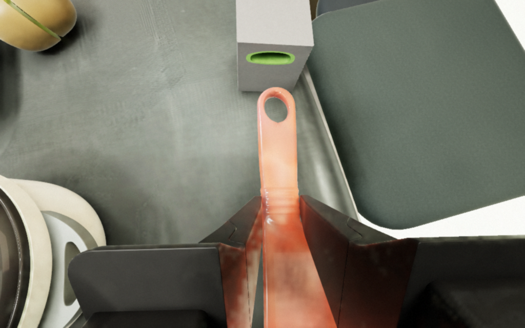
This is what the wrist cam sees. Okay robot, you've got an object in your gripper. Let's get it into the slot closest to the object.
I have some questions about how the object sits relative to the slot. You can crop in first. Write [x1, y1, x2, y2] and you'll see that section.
[130, 0, 390, 260]
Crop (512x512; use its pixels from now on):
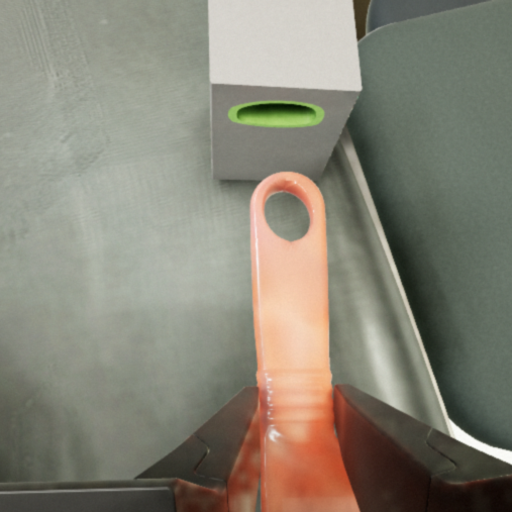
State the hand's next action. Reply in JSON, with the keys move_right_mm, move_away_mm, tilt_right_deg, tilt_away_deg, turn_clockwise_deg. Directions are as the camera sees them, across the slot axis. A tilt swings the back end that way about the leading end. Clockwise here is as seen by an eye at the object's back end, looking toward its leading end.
{"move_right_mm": -1.8, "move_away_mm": -3.8, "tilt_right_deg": -1, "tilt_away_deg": 2, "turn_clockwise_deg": 0}
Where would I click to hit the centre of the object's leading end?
(286, 175)
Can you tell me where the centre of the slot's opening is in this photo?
(276, 114)
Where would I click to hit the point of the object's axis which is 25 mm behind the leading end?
(291, 246)
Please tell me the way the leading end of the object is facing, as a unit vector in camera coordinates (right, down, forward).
[-0.05, -0.97, 0.22]
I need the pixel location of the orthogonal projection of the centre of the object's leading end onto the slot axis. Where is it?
(279, 169)
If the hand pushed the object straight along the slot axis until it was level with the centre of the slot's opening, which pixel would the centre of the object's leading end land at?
(282, 121)
